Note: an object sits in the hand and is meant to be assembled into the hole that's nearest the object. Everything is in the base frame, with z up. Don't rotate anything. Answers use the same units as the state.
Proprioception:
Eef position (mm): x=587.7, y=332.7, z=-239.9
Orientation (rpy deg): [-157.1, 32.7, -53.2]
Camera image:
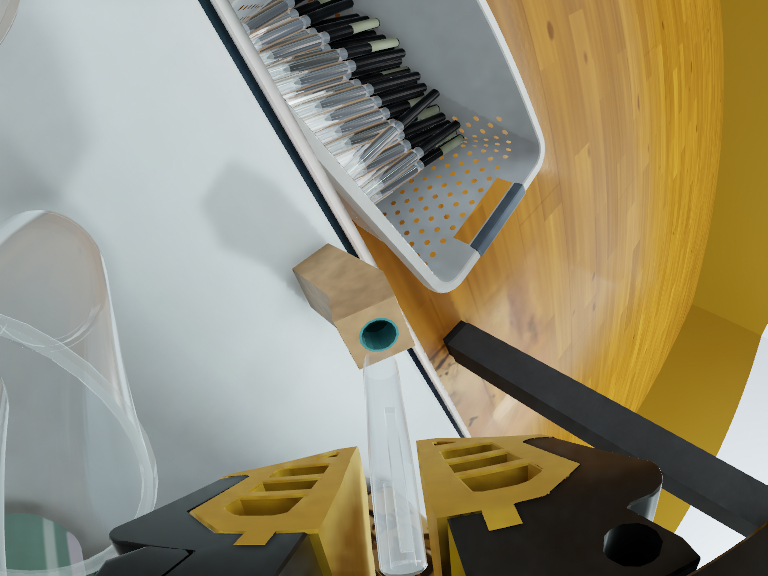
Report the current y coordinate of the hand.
332.7 mm
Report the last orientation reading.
[-157.1, 32.7, -53.2]
